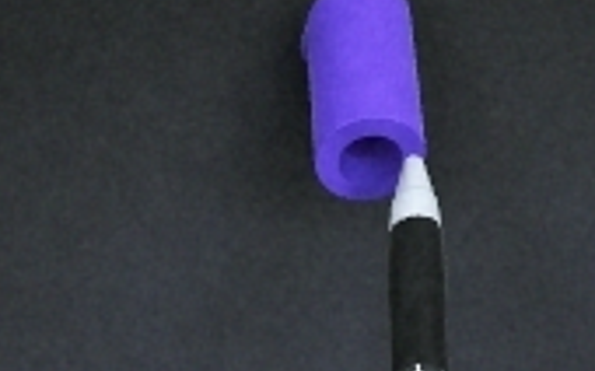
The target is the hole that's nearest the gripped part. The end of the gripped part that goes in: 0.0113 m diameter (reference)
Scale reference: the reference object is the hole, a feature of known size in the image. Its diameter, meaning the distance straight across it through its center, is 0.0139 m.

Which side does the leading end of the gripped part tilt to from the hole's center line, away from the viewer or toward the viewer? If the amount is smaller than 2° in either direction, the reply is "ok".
ok
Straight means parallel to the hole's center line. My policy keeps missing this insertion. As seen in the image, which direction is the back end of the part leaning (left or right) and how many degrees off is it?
Left, 3 degrees
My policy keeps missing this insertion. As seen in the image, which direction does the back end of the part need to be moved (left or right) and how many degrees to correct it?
Right, 3 degrees
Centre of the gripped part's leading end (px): (413, 161)
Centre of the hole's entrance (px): (370, 160)
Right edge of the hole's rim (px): (402, 155)
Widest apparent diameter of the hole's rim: 66 px
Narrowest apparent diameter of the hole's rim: 48 px
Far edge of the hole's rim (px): (372, 184)
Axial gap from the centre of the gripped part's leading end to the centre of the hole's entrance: 0.4 cm
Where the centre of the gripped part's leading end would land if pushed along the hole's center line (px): (411, 148)
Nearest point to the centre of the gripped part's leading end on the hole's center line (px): (371, 173)
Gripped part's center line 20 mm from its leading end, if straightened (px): (421, 237)
